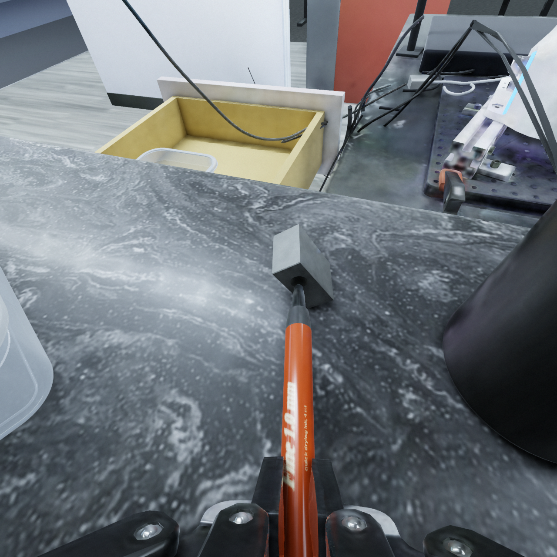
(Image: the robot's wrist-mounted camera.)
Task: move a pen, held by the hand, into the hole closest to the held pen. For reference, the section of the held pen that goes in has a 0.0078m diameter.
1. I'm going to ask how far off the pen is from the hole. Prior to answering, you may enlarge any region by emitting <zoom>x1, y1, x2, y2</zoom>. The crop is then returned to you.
<zoom>250, 240, 350, 340</zoom>
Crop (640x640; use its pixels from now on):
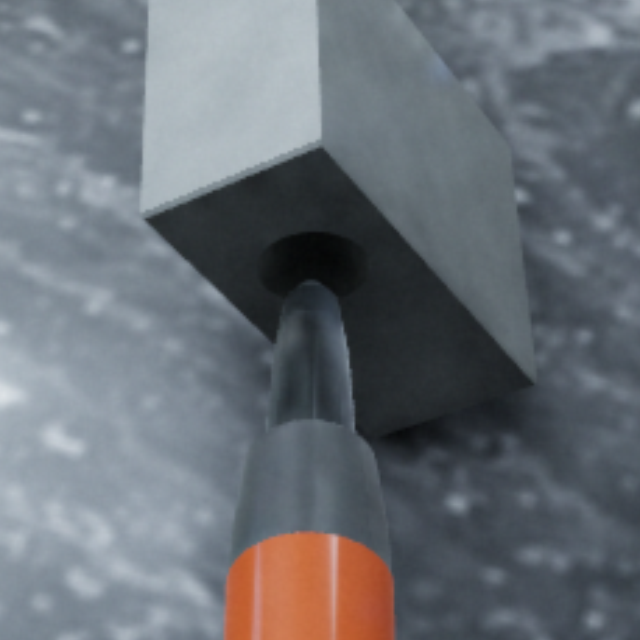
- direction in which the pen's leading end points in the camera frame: [0.05, -0.65, 0.76]
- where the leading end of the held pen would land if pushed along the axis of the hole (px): (310, 272)
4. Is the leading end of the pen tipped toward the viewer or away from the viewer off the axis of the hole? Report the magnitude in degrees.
11 deg away
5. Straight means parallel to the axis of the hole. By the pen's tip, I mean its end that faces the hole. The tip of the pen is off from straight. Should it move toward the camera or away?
toward
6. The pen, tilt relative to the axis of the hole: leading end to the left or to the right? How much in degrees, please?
1 deg right
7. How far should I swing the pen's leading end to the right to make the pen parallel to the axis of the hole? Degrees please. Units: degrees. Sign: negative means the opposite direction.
-1
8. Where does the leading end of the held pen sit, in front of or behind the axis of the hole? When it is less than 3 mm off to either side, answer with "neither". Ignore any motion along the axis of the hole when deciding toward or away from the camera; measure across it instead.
neither
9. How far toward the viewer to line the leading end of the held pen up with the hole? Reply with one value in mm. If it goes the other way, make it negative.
0.6
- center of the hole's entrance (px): (313, 268)
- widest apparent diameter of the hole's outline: 114 px
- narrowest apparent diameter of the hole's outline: 70 px
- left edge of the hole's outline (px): (256, 269)
